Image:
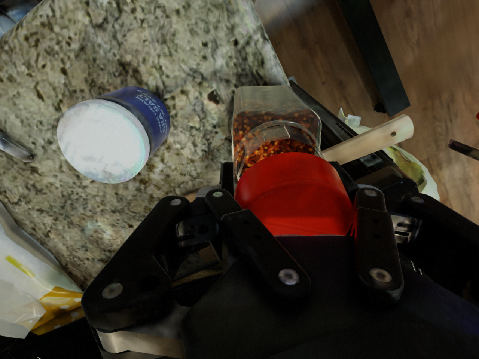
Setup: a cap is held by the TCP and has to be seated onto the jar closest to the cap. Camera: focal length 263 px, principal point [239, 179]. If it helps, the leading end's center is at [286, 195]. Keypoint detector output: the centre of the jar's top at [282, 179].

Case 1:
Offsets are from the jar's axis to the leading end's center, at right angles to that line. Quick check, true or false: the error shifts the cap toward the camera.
False
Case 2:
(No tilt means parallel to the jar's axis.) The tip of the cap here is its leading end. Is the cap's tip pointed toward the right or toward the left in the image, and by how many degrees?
Toward the right, 4°
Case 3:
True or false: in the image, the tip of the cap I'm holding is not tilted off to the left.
True
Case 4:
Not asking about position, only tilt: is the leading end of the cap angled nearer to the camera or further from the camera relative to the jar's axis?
Nearer
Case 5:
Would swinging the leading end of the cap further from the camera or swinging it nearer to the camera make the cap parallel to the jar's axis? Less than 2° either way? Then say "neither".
Further
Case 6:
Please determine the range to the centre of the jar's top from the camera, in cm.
14.8 cm
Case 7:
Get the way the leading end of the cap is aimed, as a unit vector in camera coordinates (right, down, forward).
[-0.01, -0.65, 0.76]
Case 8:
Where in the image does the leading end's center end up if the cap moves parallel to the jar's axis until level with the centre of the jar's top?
[284, 187]
